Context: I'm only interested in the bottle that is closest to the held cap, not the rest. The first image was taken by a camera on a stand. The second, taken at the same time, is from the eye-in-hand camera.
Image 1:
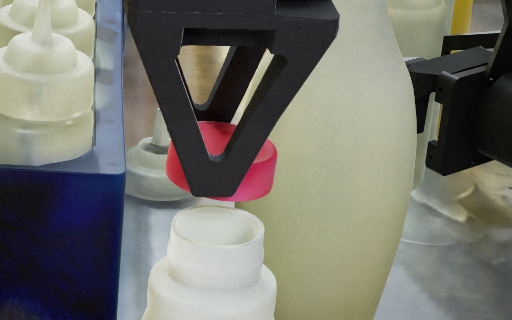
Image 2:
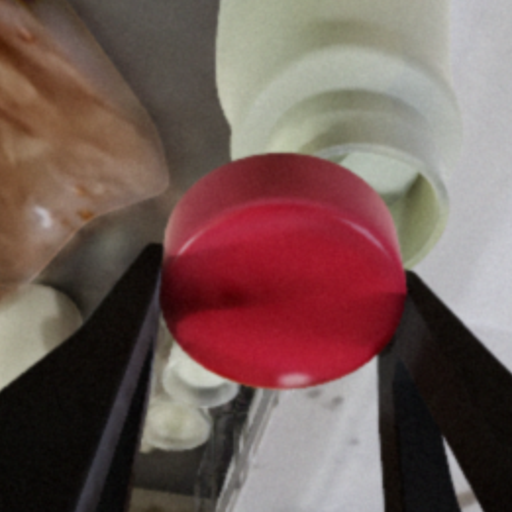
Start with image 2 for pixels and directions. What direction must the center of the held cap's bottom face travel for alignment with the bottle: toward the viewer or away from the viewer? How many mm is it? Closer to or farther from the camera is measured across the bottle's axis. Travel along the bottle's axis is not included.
4.3 mm away

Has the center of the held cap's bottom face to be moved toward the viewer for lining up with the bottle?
No

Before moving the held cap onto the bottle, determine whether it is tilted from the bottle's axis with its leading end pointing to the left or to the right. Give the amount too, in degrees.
1° left

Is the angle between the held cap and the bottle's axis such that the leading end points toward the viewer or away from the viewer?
Away

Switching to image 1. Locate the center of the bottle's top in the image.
(218, 225)

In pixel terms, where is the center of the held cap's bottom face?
(218, 177)

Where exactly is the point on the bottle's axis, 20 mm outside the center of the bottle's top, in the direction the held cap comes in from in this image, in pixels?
(222, 173)

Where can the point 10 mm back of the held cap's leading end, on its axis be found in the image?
(223, 151)

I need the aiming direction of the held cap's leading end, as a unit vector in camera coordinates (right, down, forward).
[-0.17, 0.90, 0.40]

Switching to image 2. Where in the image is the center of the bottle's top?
(355, 220)

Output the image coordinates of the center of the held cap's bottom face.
(279, 251)

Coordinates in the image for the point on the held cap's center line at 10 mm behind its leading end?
(280, 290)

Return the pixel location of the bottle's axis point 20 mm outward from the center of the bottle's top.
(366, 300)

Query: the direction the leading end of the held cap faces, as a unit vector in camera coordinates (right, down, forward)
[0.06, -0.55, 0.83]

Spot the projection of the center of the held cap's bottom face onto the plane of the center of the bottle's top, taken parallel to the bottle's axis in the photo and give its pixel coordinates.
(278, 207)

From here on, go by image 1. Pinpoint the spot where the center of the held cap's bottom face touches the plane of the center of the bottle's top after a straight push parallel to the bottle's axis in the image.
(215, 207)

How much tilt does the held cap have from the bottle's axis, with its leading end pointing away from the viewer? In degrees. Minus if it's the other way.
-1
